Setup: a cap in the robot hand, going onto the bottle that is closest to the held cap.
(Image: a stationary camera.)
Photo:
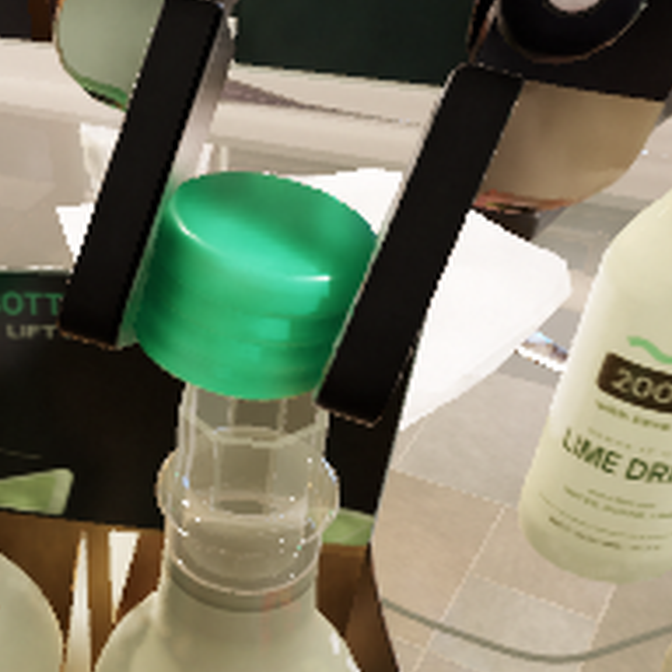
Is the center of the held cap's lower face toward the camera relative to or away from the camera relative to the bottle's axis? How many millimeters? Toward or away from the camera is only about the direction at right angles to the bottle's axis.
3.8 mm toward
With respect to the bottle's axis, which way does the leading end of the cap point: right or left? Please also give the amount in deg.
12° left
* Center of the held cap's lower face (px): [231, 339]
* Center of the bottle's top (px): [254, 401]
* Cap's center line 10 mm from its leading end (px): [255, 270]
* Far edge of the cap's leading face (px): [237, 287]
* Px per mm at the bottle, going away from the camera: 4.4
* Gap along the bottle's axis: 12.2 mm
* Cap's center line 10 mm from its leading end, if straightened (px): [237, 268]
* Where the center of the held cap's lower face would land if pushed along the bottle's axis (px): [225, 416]
